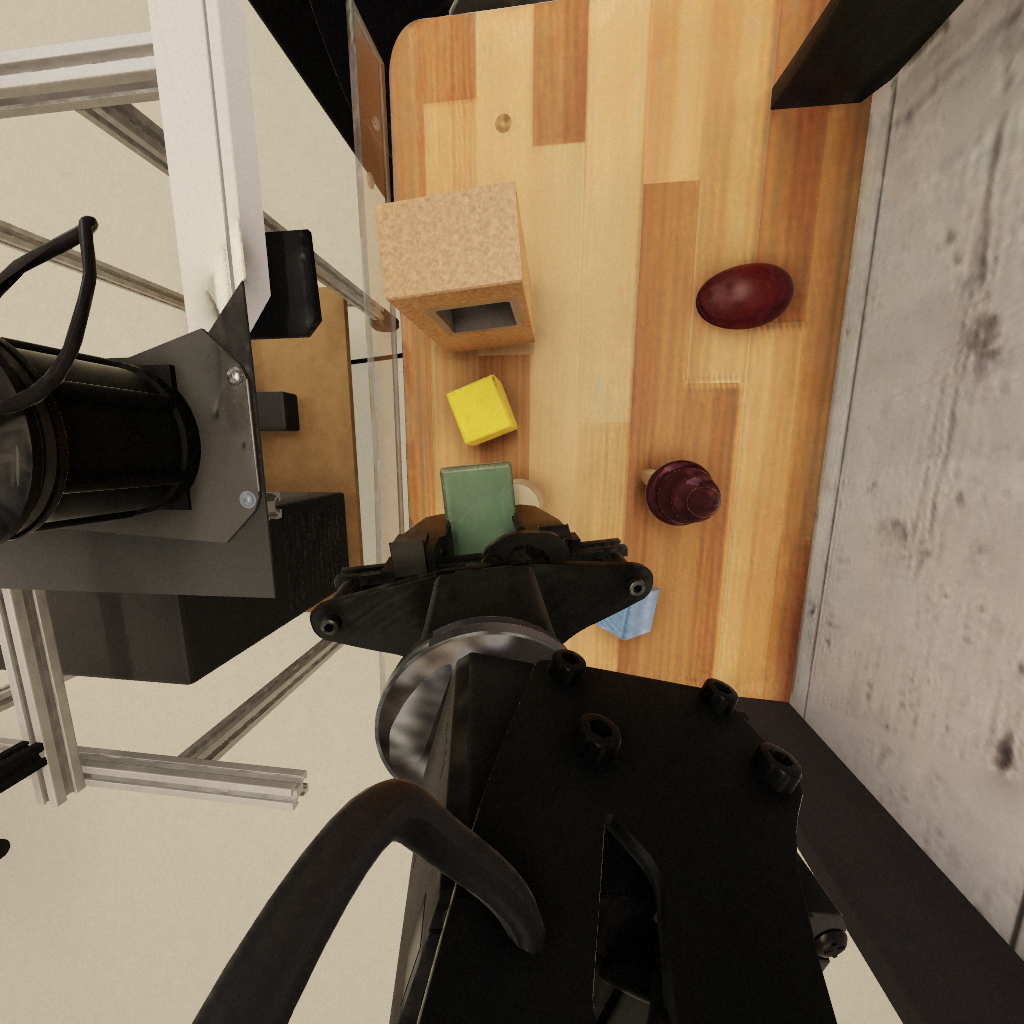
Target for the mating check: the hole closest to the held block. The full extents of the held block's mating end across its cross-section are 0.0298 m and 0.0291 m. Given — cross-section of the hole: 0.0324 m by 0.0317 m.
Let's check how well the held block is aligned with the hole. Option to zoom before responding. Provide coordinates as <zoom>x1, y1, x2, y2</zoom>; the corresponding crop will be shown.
<zoom>260, 190, 640, 570</zoom>
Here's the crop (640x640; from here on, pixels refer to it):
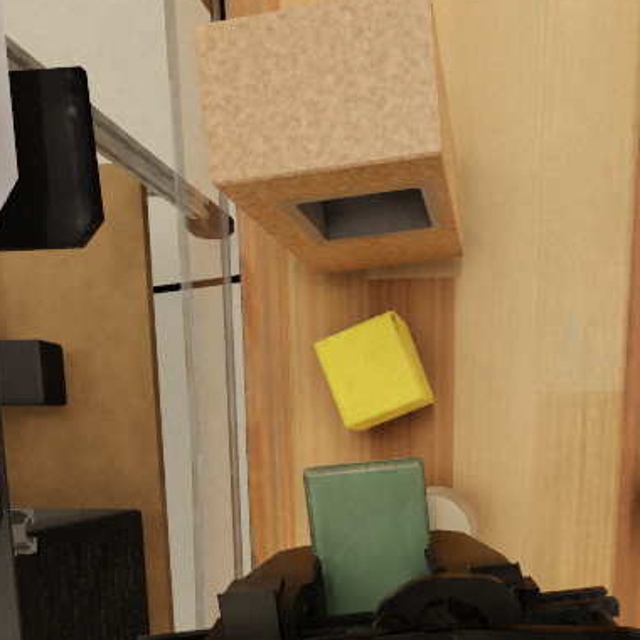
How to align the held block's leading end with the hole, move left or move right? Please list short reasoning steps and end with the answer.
Leading end at (365, 461), hole at (368, 216)
Gap along the axis ≈ 66.5 mm
Pushed straight in, it lands at (339, 194)
Its miss has a component of 27.2 px left
Scale that way ≈ 3.81 px/mm
Offset = 27.2 / 3.81 = 7.1 mm
=> Right
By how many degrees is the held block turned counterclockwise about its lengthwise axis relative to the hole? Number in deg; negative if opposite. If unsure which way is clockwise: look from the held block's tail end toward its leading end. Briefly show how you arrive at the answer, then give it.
Across its leading end, its midline runs from (309, 467) to (421, 456)
Matched to the hole, that would run from (311, 466) to (420, 456)
So it's rolled about 9° clockwise
=> -9
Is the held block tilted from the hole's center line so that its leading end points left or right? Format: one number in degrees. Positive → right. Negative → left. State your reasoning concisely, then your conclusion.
Leading end at (365, 461)
30 mm back along its center line: (376, 572)
If it were straight, that would be at (376, 572)
The difference has a component of 0.9 px right
At about 3.69 px/mm, that's 0.9 / 3.69 = 0.2 mm
Its tail end leans asin(0.2 / 30) = 0° that way
=> 0
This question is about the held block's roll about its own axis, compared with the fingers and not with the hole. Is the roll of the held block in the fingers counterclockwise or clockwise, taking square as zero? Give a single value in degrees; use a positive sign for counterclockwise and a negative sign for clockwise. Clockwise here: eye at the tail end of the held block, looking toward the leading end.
2
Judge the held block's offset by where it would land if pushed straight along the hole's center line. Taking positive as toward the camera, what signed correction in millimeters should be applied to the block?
-17.3 mm
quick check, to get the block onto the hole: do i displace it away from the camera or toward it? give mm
away from the camera, 17.3 mm
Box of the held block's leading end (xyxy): [301, 456, 423, 468]
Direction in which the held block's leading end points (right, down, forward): [-0.09, -0.99, -0.14]
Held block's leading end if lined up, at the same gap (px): (390, 458)
